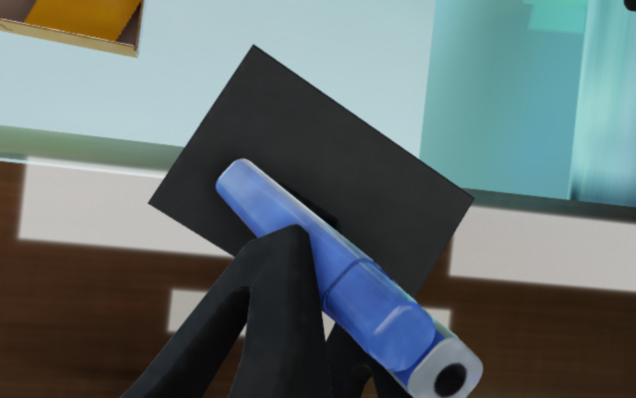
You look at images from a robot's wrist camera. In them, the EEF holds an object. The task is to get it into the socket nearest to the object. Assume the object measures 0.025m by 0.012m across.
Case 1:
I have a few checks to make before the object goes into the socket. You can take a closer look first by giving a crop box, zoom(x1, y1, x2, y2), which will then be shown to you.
zoom(90, 38, 450, 398)
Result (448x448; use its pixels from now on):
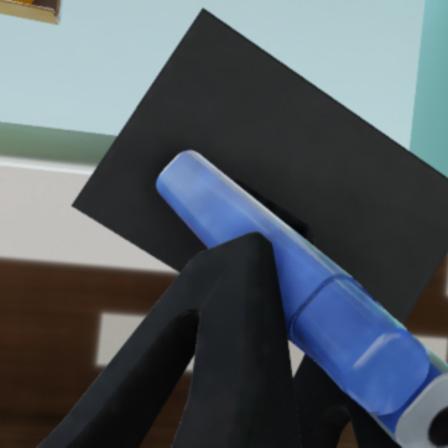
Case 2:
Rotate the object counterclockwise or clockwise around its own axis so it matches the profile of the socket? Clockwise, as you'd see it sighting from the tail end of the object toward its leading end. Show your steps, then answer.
Across its leading end, its midline runs from (188, 219) to (226, 179)
Matched to the socket, that would run from (192, 222) to (223, 177)
So it's rolled about 9° clockwise
Final answer: counterclockwise
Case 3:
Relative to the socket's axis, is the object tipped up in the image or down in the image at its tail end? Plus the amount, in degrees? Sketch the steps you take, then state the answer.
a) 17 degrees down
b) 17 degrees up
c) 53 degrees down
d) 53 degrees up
Leading end at (207, 199)
50 mm back along its center line: (308, 295)
If it were straight, that would be at (238, 204)
The difference has a component of 94.4 px down in the image
At about 6.4 px/mm, that's 94.4 / 6.4 = 14.8 mm
Its tail end leans asin(14.8 / 50) = 17° that way, so its leading end points up in the image
Final answer: a
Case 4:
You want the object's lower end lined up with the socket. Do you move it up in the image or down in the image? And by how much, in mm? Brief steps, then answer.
Leading end at (207, 199), socket at (255, 228)
Gap along the axis ≈ 11.7 mm
Pushed straight in, it lands at (202, 199)
Its miss has a component of 30.0 px up in the image
Scale that way ≈ 4.24 px/mm
Offset = 30.0 / 4.24 = 7.1 mm
Final answer: 7.1 mm down
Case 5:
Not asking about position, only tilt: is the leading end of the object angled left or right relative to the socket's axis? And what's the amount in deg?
14 degrees left
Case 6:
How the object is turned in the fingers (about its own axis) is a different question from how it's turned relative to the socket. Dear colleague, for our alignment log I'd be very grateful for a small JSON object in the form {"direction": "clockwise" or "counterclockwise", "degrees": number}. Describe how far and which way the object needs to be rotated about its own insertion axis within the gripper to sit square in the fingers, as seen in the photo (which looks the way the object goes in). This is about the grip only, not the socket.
{"direction": "counterclockwise", "degrees": 2}
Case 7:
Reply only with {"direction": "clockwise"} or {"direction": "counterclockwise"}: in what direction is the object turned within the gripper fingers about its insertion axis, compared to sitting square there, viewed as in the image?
{"direction": "clockwise"}
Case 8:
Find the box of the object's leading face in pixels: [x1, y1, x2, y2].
[148, 142, 261, 252]
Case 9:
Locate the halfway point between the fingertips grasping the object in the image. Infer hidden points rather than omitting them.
(294, 289)
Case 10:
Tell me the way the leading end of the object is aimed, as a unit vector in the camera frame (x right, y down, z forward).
[-0.41, -0.31, 0.86]
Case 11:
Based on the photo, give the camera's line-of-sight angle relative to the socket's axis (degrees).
10
